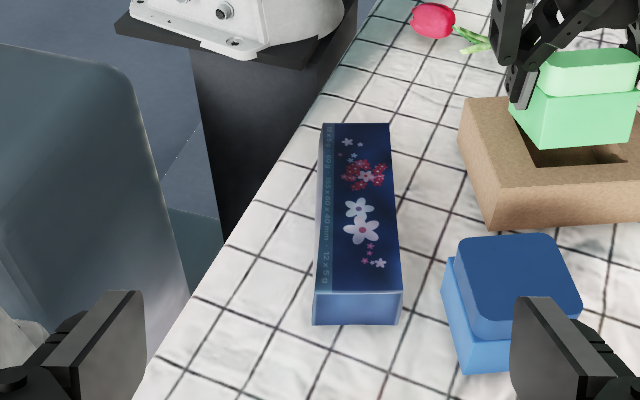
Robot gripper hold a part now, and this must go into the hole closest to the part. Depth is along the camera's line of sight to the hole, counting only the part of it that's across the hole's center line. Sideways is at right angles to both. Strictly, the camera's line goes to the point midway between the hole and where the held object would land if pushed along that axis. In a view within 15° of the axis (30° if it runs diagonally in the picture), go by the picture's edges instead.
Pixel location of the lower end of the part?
(564, 125)
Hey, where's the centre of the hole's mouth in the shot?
(565, 134)
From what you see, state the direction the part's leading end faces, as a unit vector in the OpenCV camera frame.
[0.04, 0.83, 0.55]
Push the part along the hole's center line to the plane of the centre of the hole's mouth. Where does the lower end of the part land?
(559, 138)
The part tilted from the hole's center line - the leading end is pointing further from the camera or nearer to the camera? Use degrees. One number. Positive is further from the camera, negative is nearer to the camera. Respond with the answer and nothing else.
-11
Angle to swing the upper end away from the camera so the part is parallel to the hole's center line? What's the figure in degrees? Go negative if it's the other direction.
-11
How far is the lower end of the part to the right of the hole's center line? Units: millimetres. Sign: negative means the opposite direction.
-2.7
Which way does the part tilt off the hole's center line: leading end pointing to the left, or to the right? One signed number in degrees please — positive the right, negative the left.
8
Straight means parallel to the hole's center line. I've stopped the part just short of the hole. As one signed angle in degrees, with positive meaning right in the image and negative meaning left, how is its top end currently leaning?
-8°
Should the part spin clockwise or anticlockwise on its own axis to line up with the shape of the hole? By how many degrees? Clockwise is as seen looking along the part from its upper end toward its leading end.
1° clockwise
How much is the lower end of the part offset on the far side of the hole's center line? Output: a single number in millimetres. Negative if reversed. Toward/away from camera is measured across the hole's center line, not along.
-7.5
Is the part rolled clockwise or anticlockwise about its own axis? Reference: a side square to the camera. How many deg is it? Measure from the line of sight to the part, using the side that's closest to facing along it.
27° anticlockwise
